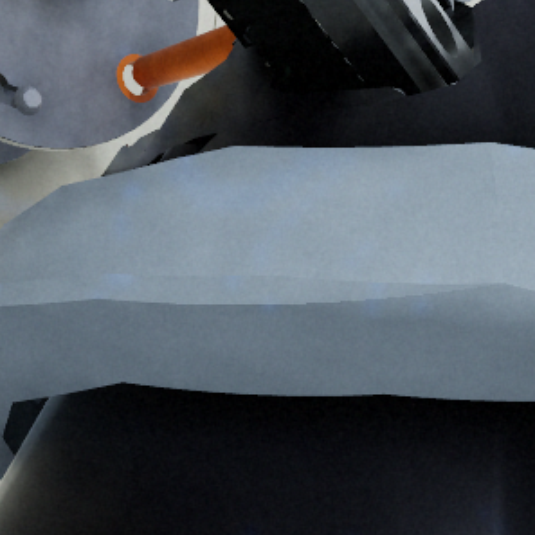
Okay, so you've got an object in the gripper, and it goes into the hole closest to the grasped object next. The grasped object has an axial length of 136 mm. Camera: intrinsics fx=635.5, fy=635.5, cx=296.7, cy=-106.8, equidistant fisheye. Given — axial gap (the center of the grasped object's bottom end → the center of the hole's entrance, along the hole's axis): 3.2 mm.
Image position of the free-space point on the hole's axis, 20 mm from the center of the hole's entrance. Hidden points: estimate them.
(169, 66)
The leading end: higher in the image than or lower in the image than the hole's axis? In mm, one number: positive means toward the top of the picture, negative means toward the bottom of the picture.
0.9
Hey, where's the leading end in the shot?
(142, 73)
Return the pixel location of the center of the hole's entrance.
(137, 78)
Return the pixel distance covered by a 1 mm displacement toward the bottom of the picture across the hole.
2.8
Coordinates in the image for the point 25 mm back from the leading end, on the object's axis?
(177, 62)
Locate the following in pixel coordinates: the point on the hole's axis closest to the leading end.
(142, 76)
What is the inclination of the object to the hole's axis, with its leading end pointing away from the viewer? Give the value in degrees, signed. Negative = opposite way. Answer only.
8
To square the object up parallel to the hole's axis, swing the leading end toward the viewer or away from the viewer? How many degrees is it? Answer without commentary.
8 degrees toward
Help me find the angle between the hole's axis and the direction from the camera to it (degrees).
35
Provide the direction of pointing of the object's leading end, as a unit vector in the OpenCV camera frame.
[-0.64, 0.37, 0.68]
